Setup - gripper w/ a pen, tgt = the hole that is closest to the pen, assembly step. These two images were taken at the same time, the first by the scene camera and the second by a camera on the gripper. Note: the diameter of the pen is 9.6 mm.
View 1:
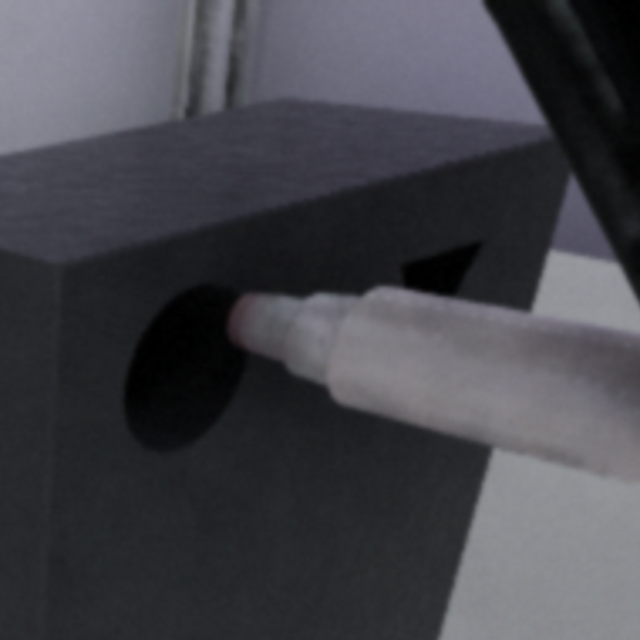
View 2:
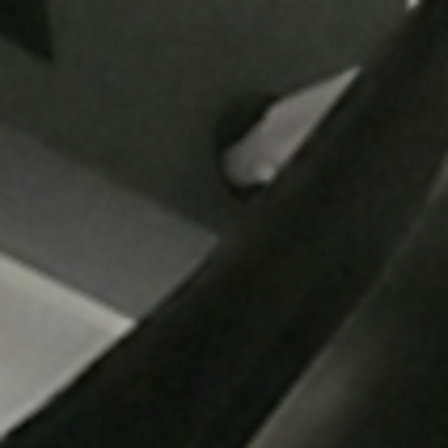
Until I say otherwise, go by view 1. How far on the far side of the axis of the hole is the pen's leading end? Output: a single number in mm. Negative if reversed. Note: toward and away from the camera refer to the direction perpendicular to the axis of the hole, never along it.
2

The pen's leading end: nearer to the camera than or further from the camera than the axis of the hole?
Further

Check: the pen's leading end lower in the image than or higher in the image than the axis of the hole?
Higher

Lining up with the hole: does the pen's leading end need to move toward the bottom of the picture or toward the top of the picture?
Down

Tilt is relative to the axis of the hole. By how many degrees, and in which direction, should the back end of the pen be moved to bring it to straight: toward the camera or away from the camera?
2.3°, toward the camera

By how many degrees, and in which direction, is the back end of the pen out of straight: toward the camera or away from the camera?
2.3°, away from the camera

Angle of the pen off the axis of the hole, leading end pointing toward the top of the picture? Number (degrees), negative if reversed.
-2.7

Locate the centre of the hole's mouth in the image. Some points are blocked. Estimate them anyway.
(188, 371)

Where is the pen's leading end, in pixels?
(235, 317)

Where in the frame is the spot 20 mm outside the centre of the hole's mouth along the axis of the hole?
(382, 439)

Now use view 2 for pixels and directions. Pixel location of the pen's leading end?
(235, 167)

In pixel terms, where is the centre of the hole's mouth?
(266, 153)

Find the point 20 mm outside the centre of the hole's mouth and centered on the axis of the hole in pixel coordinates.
(377, 112)

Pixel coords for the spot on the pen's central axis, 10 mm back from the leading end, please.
(284, 148)

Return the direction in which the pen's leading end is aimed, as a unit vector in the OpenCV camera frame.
[-0.55, 0.29, 0.78]

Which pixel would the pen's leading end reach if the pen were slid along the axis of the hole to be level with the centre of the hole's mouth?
(230, 169)

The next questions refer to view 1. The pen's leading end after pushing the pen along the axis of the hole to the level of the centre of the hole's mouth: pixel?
(226, 314)
